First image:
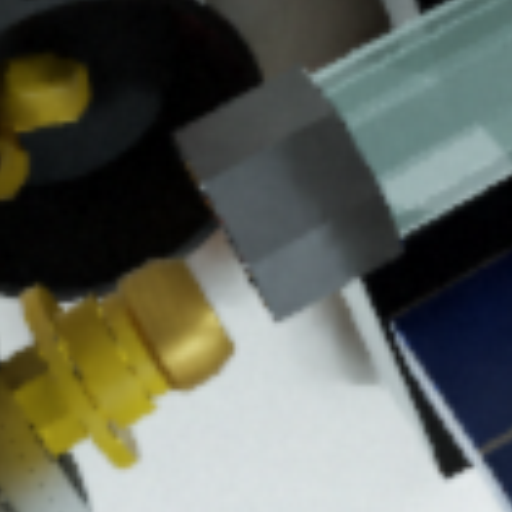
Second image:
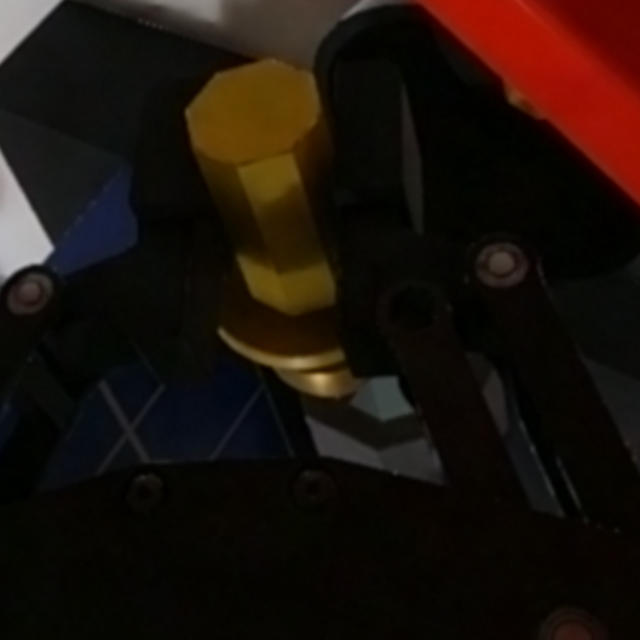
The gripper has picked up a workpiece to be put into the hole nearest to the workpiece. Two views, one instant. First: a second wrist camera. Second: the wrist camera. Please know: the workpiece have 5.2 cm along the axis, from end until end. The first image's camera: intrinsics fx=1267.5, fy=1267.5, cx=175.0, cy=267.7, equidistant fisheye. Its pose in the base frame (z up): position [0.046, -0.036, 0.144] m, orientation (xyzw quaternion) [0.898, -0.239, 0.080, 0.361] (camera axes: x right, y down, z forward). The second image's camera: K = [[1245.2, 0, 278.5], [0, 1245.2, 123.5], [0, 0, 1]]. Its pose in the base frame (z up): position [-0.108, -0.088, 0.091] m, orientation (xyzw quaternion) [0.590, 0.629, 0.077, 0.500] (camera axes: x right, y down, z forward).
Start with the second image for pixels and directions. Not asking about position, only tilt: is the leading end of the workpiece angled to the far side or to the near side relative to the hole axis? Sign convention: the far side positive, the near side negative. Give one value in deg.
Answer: 1

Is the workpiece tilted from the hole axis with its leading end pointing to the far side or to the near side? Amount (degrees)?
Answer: Far side, 1 degree

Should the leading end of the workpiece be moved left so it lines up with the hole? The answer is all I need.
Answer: No

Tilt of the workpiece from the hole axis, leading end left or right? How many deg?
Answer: Right, 1 degree

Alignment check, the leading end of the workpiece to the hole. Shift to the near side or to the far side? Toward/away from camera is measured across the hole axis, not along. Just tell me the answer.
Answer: Far side
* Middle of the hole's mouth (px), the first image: (223, 231)
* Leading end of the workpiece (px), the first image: (210, 303)
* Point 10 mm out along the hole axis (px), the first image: (160, 266)
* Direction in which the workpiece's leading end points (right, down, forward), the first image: [0.87, -0.50, -0.02]
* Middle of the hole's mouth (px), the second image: (391, 353)
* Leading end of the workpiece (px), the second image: (335, 350)
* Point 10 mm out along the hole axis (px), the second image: (381, 315)
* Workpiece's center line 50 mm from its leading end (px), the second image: (256, 121)
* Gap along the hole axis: 6.4 mm
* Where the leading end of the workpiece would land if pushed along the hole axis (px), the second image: (342, 374)
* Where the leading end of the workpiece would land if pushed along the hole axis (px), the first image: (251, 280)
